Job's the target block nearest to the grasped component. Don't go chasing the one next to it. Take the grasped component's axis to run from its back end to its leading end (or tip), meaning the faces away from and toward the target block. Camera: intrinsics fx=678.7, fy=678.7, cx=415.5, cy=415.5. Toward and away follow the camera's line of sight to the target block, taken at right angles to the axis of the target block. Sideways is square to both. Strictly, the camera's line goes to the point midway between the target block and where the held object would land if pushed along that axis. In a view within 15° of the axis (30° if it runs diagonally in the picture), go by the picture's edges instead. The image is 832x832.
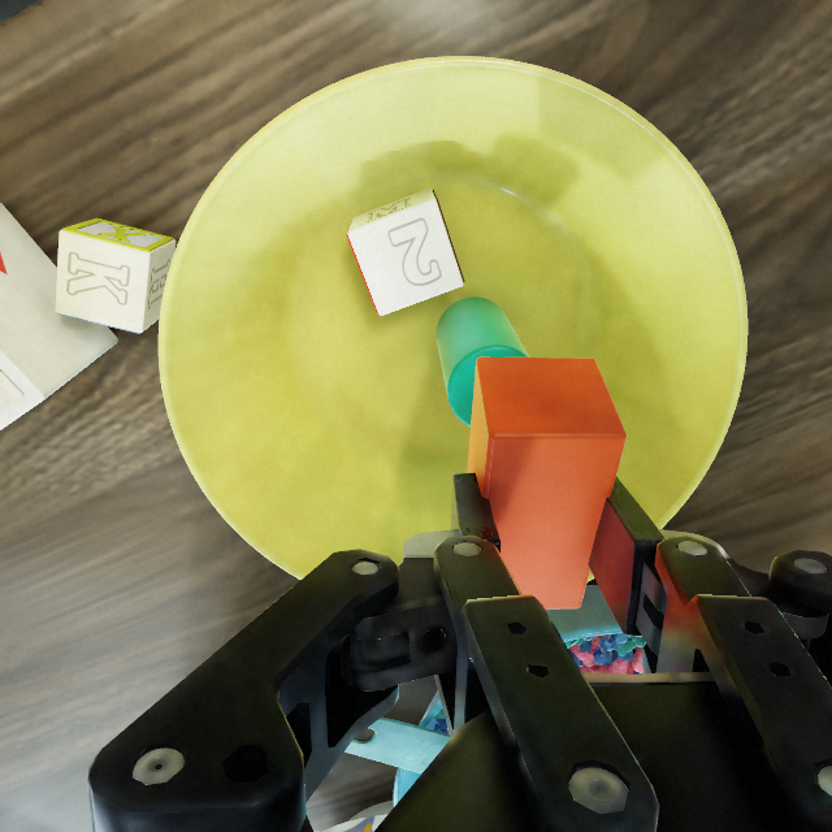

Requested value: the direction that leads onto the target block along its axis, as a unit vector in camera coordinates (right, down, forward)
[-0.03, -0.40, 0.92]
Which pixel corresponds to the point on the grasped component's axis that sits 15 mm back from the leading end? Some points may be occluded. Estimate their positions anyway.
(530, 488)
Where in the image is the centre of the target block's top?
(494, 390)
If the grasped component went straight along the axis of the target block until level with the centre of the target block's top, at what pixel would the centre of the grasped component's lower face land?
(504, 404)
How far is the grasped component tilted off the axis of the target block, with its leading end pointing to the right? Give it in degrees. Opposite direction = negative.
6
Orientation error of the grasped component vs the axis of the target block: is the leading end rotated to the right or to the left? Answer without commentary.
right
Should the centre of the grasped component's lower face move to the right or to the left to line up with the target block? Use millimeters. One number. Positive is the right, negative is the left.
-1.6
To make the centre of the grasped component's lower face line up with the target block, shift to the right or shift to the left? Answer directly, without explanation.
left
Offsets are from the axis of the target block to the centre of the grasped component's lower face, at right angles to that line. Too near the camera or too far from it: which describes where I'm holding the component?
Too far from it.
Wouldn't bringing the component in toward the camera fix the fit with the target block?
Yes
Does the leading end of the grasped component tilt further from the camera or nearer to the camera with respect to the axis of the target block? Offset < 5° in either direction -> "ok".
nearer
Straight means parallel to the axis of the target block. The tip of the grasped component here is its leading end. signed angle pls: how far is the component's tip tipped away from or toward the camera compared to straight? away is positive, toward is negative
-14°
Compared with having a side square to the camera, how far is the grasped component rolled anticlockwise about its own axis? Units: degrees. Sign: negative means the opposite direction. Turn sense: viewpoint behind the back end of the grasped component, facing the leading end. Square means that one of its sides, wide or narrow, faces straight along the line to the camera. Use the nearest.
-15
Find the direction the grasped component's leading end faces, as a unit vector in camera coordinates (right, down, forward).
[-0.02, -0.62, 0.78]
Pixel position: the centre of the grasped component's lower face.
(522, 449)
